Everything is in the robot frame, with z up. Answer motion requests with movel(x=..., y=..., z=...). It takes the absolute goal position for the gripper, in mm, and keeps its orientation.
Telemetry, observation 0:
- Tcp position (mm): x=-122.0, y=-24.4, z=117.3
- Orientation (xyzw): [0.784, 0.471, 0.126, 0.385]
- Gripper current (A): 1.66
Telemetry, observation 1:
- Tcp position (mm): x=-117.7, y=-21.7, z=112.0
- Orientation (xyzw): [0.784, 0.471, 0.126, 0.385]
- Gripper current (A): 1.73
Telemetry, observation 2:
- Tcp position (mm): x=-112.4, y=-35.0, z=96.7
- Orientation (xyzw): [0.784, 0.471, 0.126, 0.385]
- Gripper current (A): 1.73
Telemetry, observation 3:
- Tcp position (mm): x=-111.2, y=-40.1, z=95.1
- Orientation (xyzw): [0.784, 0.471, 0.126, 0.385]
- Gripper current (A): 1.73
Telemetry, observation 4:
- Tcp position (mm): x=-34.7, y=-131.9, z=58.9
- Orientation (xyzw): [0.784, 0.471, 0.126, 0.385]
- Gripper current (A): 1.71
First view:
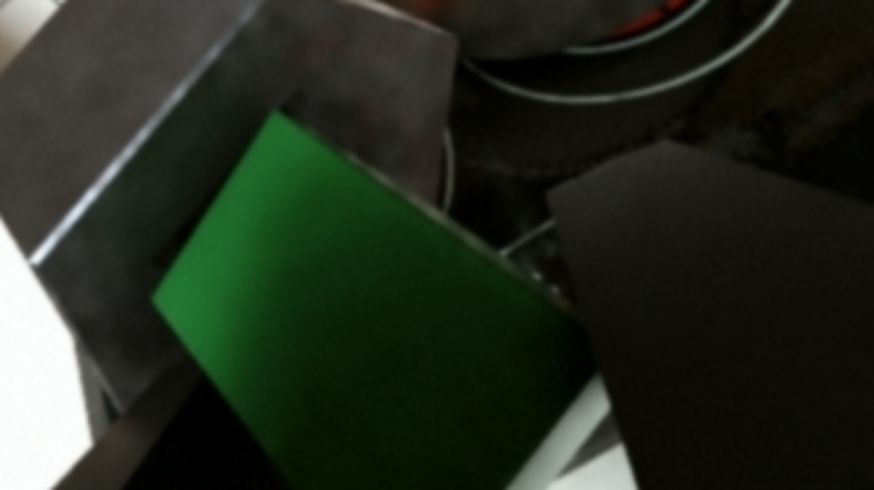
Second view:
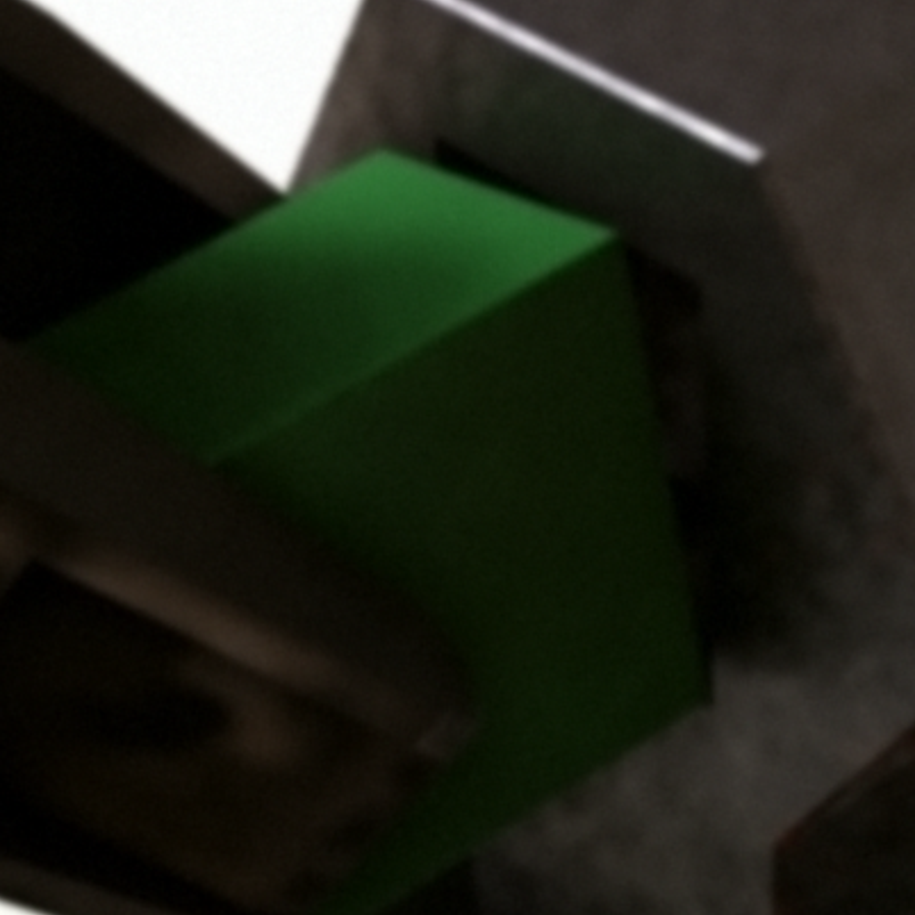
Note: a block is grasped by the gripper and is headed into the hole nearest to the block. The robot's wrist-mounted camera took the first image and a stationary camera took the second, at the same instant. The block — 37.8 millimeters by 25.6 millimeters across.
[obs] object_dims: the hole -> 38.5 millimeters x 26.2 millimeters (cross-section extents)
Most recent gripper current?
1.71 A

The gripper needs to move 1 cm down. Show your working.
Now at x=-34.7, y=-131.9, z=58.9
Move by x=0.0, y=0.0, z=-10.0
x: -34.7 + 0.0 = -34.7
y: -131.9 + 0.0 = -131.9
z: 58.9 - 10.0 = 48.9
Final answer: movel(x=-34.7, y=-131.9, z=48.9)
